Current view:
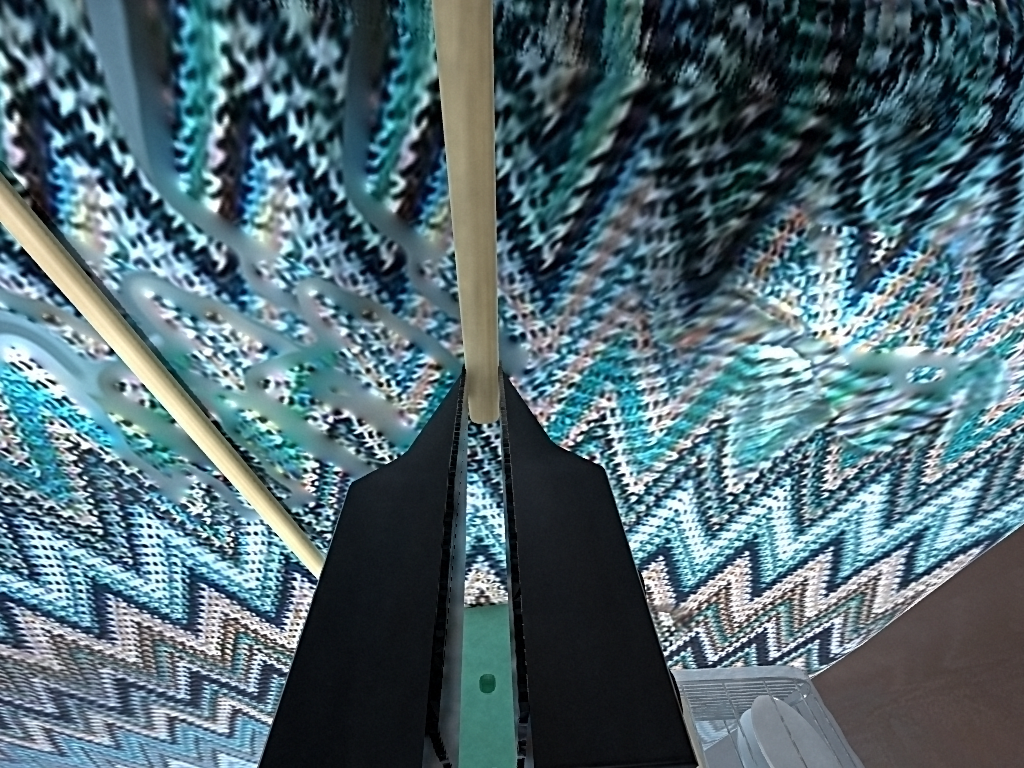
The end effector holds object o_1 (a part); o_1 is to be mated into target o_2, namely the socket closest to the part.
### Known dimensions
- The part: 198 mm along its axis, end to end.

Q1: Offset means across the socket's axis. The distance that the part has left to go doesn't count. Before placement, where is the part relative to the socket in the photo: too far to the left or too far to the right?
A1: It's too far to the right.

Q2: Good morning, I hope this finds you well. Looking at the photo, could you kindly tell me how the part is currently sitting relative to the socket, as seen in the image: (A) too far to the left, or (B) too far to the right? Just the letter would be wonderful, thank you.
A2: B

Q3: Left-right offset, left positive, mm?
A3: -3 mm

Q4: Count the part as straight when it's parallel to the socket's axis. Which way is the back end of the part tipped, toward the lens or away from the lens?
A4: Toward the lens

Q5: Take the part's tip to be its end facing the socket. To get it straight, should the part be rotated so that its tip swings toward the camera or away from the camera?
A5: Toward the camera

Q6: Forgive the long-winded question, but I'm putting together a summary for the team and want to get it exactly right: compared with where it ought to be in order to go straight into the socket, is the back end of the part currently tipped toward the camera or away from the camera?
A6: Toward

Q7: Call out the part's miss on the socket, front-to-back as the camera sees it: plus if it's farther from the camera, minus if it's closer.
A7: -7 mm

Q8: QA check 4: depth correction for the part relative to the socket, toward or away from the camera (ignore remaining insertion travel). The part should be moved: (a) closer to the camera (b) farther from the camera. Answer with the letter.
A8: b

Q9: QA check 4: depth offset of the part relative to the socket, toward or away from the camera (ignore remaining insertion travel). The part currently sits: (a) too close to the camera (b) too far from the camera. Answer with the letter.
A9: a
